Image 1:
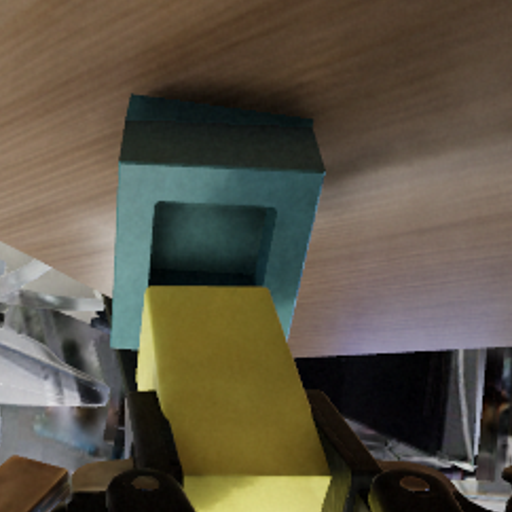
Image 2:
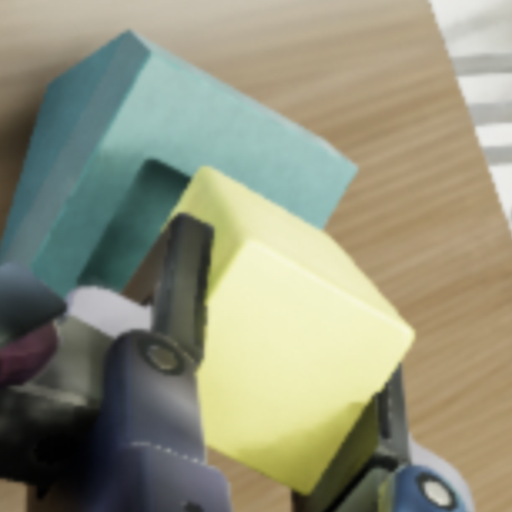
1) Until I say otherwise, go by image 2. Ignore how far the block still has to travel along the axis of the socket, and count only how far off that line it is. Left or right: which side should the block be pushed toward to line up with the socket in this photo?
left

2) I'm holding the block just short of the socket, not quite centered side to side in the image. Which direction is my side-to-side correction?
Leftward.

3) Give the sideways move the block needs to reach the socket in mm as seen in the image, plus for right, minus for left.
-5.3 mm

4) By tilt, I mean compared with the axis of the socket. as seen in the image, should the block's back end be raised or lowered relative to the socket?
it should be lowered.

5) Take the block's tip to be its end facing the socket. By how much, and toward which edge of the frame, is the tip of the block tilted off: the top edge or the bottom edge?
4.7° toward the bottom edge

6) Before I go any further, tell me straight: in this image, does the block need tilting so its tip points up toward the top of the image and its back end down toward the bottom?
Yes

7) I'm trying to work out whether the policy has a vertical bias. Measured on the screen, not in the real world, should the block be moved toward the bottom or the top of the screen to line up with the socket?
Bottom

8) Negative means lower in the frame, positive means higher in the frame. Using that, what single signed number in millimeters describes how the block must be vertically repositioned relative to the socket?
-5.0 mm

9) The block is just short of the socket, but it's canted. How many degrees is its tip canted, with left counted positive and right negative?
-5.8°

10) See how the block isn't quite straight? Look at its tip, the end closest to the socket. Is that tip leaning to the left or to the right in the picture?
Right

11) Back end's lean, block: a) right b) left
b
